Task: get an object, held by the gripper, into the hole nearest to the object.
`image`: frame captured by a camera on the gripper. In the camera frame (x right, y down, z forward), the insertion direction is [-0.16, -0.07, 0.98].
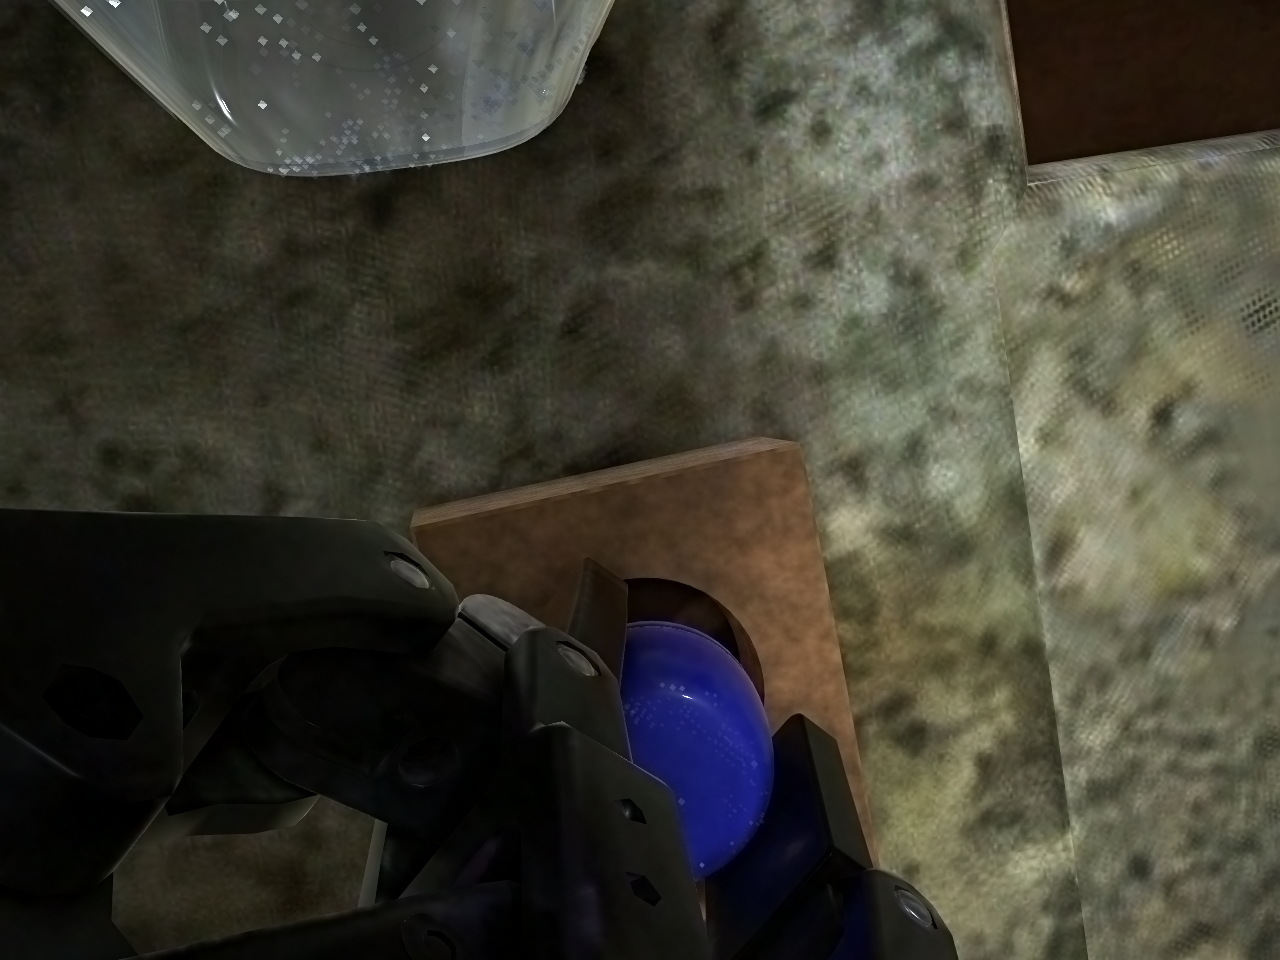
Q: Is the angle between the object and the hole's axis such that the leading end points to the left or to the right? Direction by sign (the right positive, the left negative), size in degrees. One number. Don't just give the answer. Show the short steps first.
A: Leading end at (651, 715)
10 mm back along its center line: (652, 746)
If it were straight, that would be at (664, 736)
The difference has a component of 12.4 px to the left
At about 7.52 px/mm, that's 12.4 / 7.52 = 1.6 mm
Its rear end leans asin(1.6 / 10) = 9° that way, so its leading end points to the right
Final answer: 9
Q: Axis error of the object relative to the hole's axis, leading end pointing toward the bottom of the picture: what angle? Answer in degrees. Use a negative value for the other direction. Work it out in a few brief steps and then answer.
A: Leading end at (651, 715)
10 mm back along its center line: (652, 746)
If it were straight, that would be at (664, 736)
The difference has a component of 9.9 px toward the bottom of the picture
At about 7.48 px/mm, that's 9.9 / 7.48 = 1.3 mm
Its rear end leans asin(1.3 / 10) = 7° that way, so its leading end points toward the top of the picture
Final answer: -7
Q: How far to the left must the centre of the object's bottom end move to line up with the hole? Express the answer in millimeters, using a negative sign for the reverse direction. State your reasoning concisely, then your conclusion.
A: Leading end at (651, 715), hole at (643, 702)
Gap along the axis ≈ 7.4 mm
Pushed straight in, it lands at (643, 702)
Its miss has a component of 0.1 px to the right
Scale that way ≈ 6.79 px/mm
Offset = 0.1 / 6.79 = 0.0 mm
Final answer: 0.0
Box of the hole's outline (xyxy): [517, 578, 763, 823]
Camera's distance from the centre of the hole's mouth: 17.6 cm
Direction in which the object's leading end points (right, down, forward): [0.01, -0.21, 0.98]
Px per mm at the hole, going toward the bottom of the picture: 6.8
